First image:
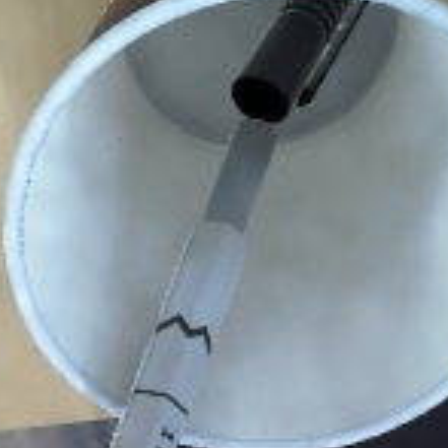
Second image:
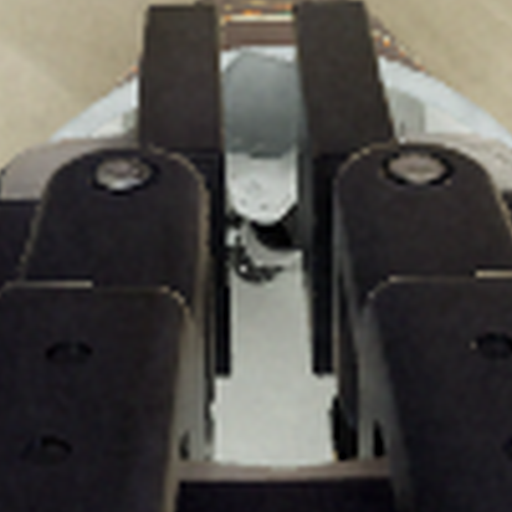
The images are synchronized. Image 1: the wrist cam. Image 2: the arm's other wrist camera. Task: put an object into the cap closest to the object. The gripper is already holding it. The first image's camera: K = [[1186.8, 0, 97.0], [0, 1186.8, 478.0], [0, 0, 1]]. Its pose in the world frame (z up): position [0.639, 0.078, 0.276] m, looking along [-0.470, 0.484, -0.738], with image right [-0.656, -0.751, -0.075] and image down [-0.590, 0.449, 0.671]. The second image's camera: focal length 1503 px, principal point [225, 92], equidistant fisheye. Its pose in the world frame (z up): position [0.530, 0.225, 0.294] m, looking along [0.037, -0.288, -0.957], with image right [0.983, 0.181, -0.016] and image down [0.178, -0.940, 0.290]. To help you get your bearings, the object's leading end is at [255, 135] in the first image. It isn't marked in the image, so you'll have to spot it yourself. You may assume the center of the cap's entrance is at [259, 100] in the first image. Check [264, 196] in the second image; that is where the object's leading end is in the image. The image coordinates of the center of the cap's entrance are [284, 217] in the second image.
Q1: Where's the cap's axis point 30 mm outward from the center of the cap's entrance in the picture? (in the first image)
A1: [192, 212]
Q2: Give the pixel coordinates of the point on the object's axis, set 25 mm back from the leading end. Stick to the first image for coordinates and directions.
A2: [220, 233]
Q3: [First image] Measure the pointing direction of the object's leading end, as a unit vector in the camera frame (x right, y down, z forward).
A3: [0.32, -0.85, 0.42]
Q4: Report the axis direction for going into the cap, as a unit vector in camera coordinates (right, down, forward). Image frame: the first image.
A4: [0.46, -0.81, 0.37]
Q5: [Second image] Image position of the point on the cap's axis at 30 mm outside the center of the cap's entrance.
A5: [309, 182]
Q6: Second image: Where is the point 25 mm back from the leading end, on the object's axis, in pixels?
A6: [264, 183]
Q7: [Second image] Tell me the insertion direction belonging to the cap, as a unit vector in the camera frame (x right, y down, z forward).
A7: [-0.08, 0.26, 0.96]
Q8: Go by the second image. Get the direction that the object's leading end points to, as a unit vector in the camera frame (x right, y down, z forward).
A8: [0.03, 0.14, 0.99]
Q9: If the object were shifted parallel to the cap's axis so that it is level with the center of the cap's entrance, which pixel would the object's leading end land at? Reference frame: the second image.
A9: [262, 201]
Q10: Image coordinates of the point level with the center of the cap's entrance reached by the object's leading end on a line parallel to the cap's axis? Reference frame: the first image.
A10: [265, 119]
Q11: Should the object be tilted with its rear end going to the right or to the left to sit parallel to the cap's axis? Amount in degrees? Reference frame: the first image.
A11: 8 deg left
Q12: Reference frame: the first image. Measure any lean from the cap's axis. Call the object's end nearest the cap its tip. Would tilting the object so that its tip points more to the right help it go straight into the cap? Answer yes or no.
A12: yes
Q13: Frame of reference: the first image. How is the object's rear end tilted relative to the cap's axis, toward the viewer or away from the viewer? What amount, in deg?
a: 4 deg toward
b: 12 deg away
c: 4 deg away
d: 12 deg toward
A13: a
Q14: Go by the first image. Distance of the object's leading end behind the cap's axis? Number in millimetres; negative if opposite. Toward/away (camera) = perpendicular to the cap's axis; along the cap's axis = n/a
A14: 3.9
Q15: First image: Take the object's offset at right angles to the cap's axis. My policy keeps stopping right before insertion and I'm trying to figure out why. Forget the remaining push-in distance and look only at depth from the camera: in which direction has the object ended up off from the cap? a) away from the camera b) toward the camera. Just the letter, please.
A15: a
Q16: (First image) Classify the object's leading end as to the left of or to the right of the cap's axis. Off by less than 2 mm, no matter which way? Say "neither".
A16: right
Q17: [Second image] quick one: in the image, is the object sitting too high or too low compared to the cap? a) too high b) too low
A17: a
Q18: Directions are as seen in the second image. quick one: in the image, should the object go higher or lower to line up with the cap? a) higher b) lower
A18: b
